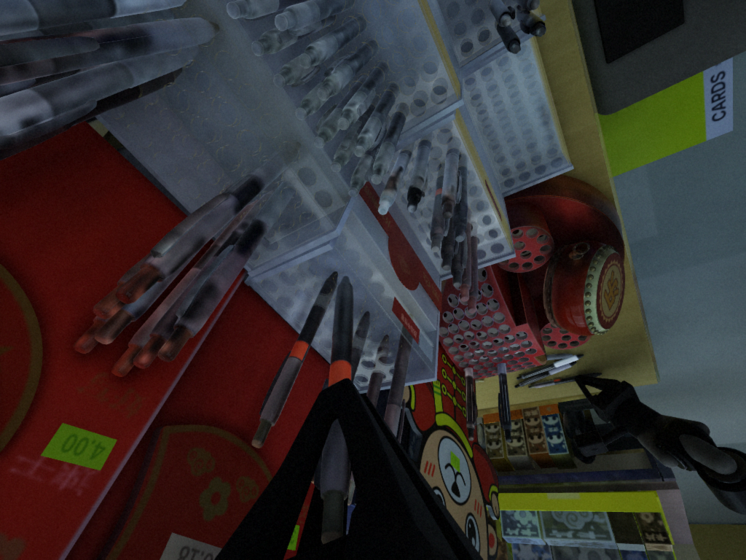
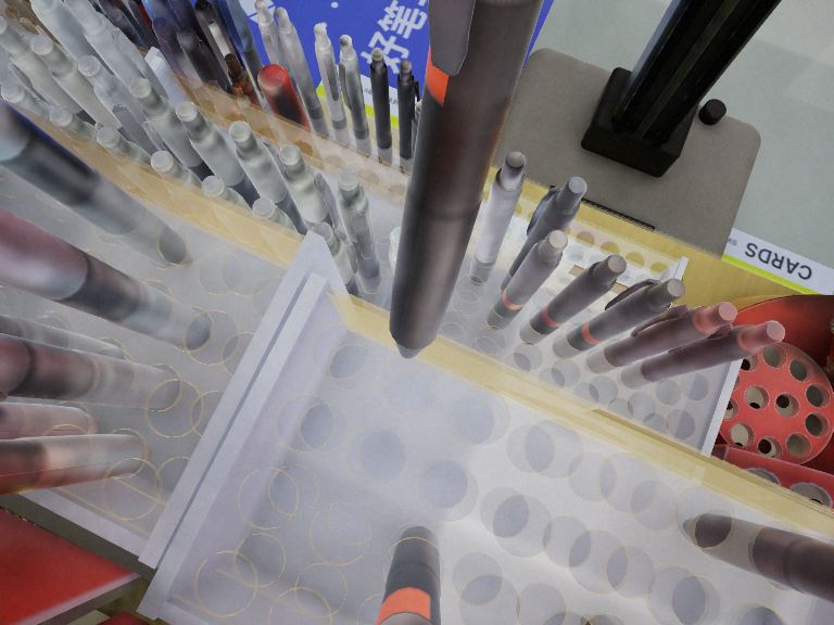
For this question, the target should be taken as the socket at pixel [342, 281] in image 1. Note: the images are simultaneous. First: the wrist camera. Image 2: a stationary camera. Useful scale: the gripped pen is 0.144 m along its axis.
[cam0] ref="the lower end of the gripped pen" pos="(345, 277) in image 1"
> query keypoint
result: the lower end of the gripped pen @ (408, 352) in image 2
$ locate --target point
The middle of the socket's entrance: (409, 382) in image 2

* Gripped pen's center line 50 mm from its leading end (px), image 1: (343, 328)
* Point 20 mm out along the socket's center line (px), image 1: (334, 302)
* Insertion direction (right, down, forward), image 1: [0.17, -0.65, 0.74]
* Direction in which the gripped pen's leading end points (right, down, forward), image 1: [-0.04, -0.55, 0.84]
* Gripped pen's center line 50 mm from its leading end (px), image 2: (438, 221)
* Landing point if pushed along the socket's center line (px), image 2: (408, 353)
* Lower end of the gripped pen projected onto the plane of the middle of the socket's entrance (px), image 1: (346, 275)
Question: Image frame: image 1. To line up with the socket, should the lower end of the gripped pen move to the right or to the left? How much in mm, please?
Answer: Left, 1.4 mm
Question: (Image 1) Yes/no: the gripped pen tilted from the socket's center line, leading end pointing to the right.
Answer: No
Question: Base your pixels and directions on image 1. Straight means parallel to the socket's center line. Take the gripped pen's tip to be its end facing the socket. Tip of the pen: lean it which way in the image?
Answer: Right
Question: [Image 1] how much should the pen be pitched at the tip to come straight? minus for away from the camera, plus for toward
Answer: +11°
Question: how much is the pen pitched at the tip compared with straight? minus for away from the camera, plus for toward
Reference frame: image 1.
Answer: -11°
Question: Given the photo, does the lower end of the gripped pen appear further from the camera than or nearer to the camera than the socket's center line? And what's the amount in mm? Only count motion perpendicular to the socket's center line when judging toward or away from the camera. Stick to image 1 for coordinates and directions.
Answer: Nearer, 6.4 mm
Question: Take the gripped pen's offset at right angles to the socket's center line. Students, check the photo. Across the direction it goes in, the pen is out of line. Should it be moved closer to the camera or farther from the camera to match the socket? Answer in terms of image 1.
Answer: Farther
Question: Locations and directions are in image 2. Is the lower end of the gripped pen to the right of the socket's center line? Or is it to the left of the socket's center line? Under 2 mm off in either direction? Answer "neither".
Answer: neither
